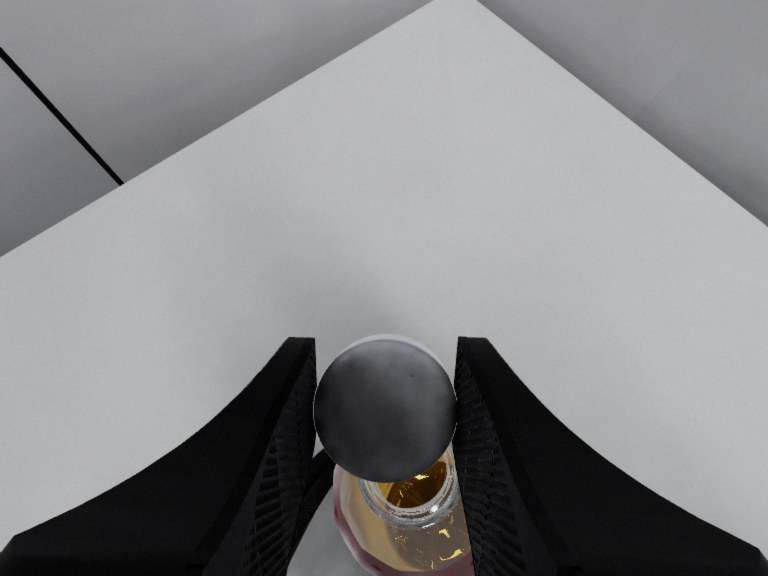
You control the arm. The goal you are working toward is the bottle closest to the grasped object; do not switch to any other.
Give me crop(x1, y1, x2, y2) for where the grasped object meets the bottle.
crop(260, 260, 550, 550)
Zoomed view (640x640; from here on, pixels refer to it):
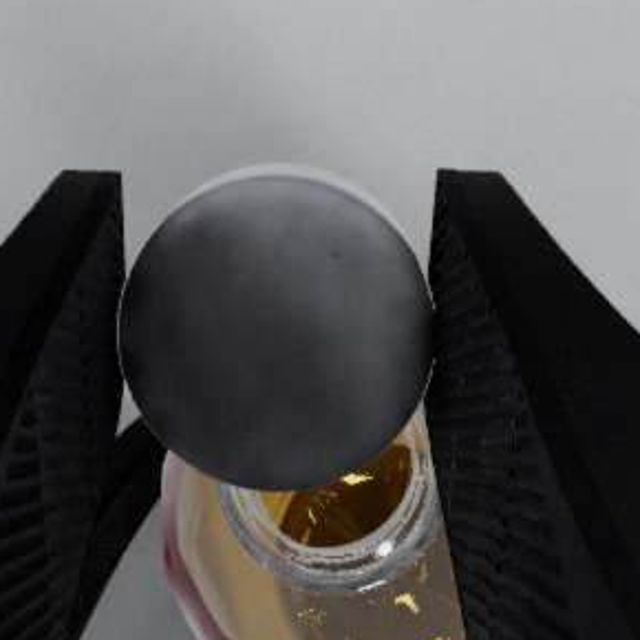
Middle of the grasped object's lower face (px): (279, 308)
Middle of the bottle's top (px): (322, 444)
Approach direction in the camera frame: [0.12, 0.43, 0.89]
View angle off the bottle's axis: 10°
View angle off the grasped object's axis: 12°
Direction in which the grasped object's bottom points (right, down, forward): [0.04, -0.01, 1.00]
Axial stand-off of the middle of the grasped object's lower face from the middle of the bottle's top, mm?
Unclear when looking along the axis: roughly 17 to 33 mm. A side view would settle it.
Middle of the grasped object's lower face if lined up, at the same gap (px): (300, 406)
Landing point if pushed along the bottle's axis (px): (304, 360)
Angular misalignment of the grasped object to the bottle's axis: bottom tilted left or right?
Left
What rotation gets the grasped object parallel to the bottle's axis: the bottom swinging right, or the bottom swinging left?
Right
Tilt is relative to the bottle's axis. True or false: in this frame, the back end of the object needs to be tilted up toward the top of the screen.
True
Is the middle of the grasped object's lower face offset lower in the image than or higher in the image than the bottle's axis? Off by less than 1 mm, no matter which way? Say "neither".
Higher
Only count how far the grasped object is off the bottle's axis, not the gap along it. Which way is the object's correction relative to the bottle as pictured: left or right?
Right
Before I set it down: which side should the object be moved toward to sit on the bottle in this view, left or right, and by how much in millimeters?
Right, 2.0 millimeters
